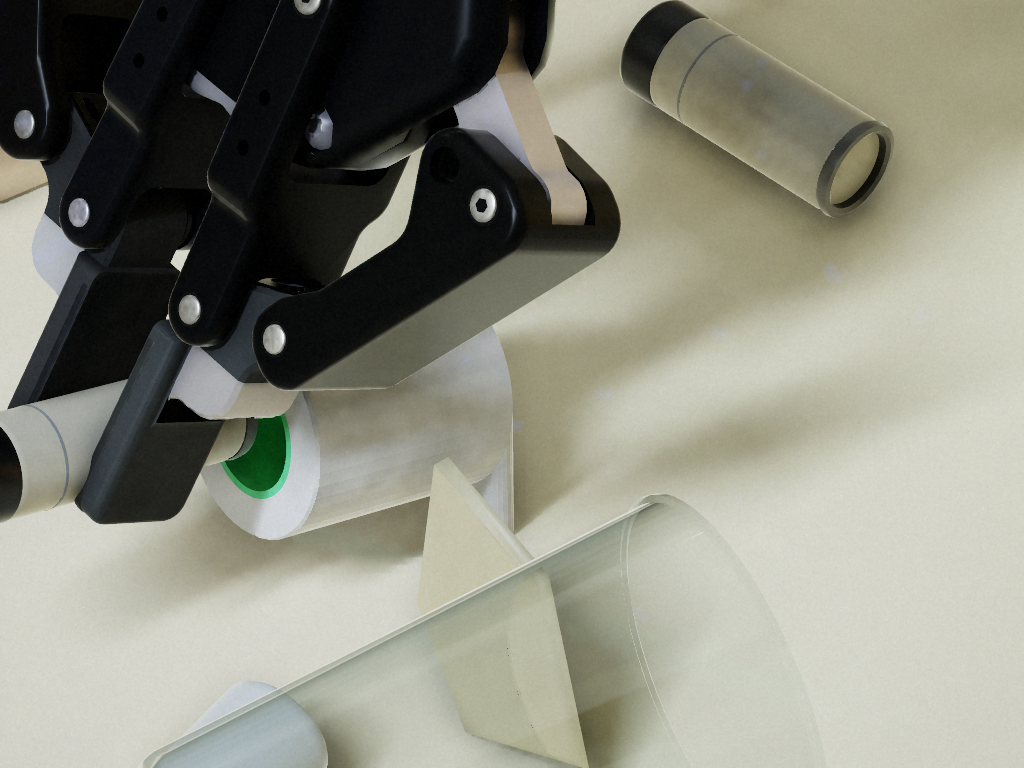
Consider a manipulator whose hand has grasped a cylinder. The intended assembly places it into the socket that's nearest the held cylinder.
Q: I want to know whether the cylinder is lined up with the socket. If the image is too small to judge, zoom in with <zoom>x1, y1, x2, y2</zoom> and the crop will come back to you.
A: <zoom>0, 240, 480, 720</zoom>
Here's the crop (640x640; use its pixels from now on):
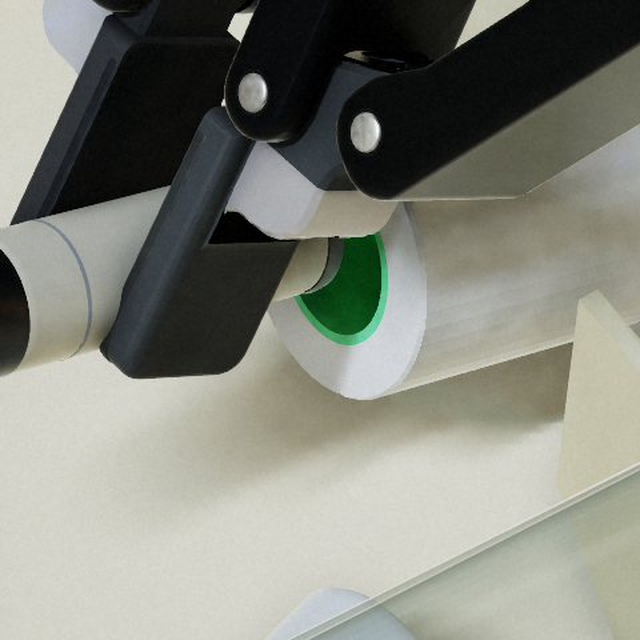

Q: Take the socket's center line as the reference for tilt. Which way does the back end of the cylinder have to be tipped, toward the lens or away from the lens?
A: Away from the lens

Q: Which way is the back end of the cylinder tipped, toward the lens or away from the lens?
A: Toward the lens

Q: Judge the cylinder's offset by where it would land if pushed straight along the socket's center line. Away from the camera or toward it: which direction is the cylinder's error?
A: Toward the camera.

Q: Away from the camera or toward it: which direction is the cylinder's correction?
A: Away from the camera.
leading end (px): [301, 223]
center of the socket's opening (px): [332, 255]
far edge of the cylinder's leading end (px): [260, 233]
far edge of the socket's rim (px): [288, 266]
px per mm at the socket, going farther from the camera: 4.2
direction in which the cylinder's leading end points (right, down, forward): [0.72, -0.20, 0.66]
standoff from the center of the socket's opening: 4 mm
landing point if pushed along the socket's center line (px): [327, 216]
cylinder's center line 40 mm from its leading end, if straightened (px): [46, 289]
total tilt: 4 degrees
